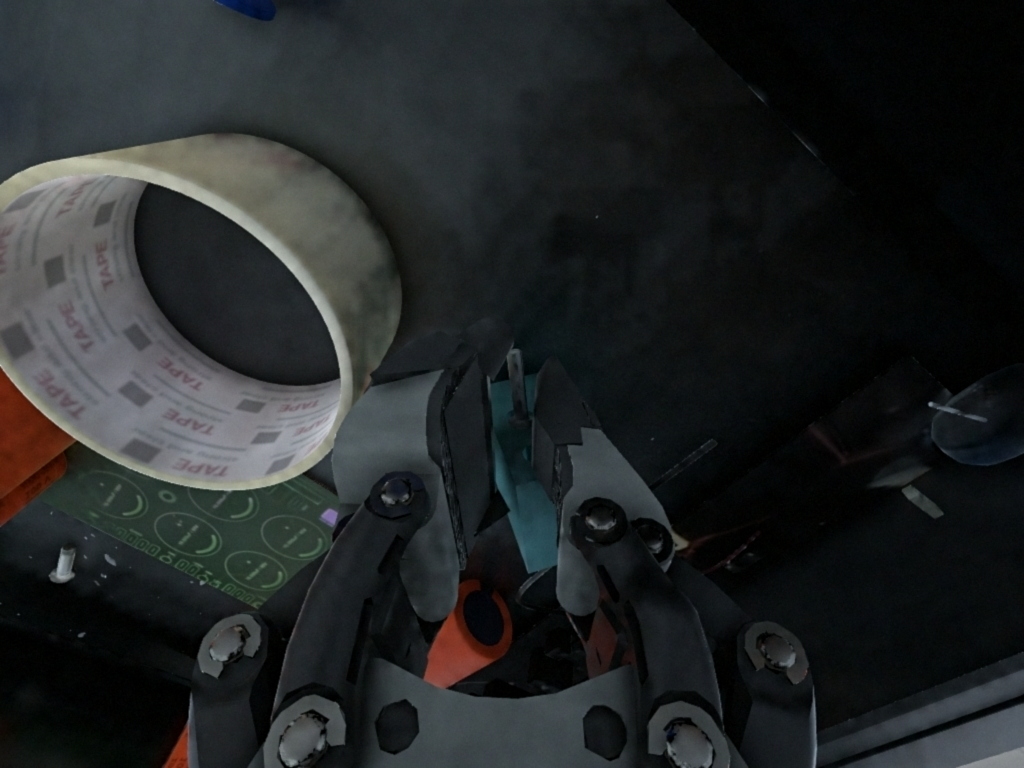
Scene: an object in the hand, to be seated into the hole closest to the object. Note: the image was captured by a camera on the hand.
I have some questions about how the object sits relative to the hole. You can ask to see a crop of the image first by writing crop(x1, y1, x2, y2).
crop(450, 320, 620, 490)
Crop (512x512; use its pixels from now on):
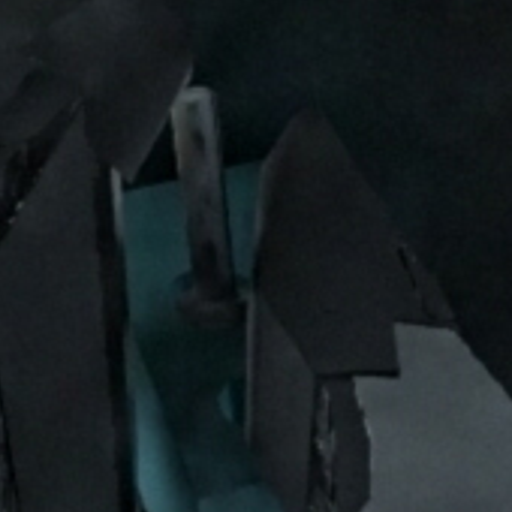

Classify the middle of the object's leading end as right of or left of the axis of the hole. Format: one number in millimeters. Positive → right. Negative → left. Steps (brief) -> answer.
Leading end at [218, 316], hole at [268, 402]
Gap along the axis ≈ 6.9 mm
Pushed straight in, it lands at [225, 374]
Its miss has a component of 39.0 px left
Scale that way ≈ 10.79 px/mm
Offset = 39.0 / 10.79 = 3.6 mm
Answer: -3.6

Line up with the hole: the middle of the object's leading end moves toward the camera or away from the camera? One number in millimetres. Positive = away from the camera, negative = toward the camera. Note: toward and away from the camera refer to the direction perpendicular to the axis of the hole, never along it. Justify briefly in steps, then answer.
Leading end at [218, 316], hole at [268, 402]
Gap along the axis ≈ 6.9 mm
Pushed straight in, it lands at [225, 374]
Its miss has a component of 32.6 px away from the camera
Scale that way ≈ 6.9 px/mm
Offset = 32.6 / 6.9 = 4.7 mm
Answer: -4.7

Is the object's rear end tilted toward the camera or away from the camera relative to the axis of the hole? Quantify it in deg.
17° away

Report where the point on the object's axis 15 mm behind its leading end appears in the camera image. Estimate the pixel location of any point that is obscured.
[199, 157]

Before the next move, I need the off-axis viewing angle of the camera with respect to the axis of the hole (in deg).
50

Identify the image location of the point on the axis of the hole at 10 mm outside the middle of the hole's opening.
[258, 314]

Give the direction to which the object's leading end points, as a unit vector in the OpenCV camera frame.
[0.11, 0.96, 0.24]

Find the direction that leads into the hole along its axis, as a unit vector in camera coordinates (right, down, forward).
[0.11, 0.85, 0.52]

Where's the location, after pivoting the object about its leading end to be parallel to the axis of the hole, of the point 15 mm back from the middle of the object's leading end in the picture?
[200, 176]
